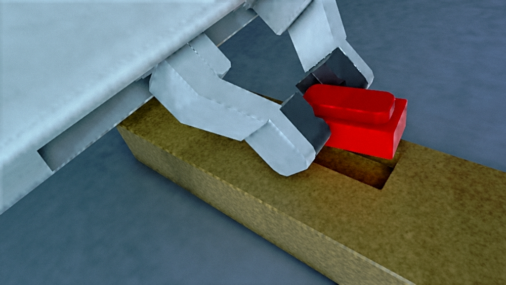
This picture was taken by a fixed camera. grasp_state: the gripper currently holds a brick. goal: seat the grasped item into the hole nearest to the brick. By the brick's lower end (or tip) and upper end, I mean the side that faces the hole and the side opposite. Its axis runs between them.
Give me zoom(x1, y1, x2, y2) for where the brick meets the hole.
zoom(250, 60, 460, 270)
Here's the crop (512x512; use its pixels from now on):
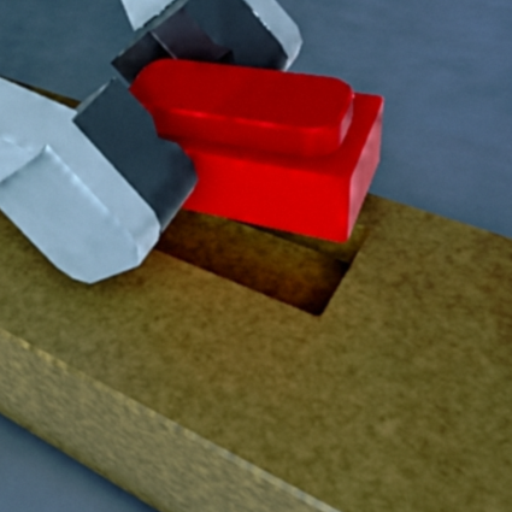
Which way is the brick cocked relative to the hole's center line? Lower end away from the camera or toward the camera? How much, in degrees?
toward, 1.1 deg
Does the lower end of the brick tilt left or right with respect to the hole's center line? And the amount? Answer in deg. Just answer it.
right, 4.2 deg
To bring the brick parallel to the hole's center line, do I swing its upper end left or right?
right
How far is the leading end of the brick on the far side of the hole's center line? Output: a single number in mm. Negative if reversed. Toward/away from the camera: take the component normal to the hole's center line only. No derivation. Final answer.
0
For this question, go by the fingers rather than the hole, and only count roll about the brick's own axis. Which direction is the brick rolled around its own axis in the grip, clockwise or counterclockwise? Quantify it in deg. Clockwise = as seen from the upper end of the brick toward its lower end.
counterclockwise, 6.4 deg
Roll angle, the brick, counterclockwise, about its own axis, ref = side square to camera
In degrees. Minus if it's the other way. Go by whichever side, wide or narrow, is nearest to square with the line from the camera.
-21.9
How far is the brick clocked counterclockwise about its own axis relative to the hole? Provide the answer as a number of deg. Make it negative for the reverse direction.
+6.8
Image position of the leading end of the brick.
(238, 175)
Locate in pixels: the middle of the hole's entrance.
(231, 228)
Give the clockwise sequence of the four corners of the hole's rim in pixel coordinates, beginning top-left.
(161, 157), (371, 229), (319, 317), (101, 227)
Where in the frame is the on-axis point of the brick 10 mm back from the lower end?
(235, 117)
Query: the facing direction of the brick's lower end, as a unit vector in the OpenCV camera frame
[0.24, 0.72, 0.65]
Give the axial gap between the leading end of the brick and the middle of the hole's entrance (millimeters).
11 mm
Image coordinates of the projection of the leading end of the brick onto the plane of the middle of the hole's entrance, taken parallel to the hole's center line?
(236, 230)
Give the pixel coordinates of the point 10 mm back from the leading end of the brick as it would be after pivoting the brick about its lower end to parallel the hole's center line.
(241, 117)
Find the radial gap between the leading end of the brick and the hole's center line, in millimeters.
1 mm
